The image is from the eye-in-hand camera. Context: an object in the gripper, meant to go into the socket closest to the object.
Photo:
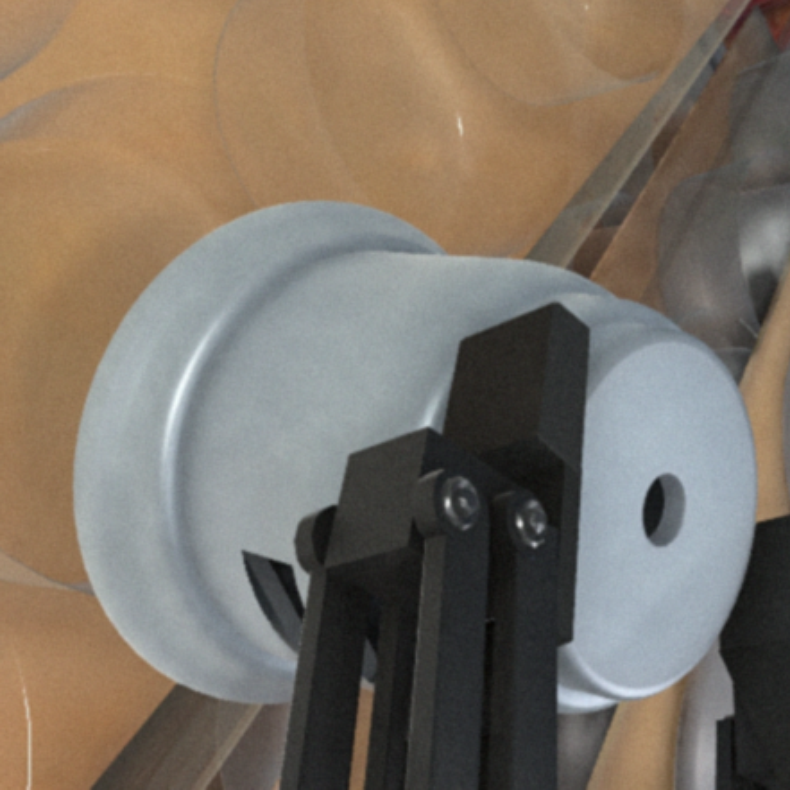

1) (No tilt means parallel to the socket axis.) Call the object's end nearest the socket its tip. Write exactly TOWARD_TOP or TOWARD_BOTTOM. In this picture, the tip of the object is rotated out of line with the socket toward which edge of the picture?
TOWARD_TOP

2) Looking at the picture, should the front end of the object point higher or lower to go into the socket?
lower

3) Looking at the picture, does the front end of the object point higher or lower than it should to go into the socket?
higher

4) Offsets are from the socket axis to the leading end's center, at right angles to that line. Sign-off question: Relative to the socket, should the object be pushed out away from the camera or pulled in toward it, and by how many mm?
In toward the camera, 12.2 mm

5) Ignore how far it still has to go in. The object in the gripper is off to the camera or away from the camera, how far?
Away from the camera, 12.2 mm.

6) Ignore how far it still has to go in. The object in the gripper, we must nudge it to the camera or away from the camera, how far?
To the camera, 12.2 mm.

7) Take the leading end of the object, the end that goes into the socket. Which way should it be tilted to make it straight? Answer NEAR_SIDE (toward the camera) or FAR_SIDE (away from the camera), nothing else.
NEAR_SIDE

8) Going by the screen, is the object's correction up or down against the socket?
The correction is up on the screen.

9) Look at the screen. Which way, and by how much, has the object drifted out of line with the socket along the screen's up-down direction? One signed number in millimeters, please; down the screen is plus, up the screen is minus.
+26.4 mm
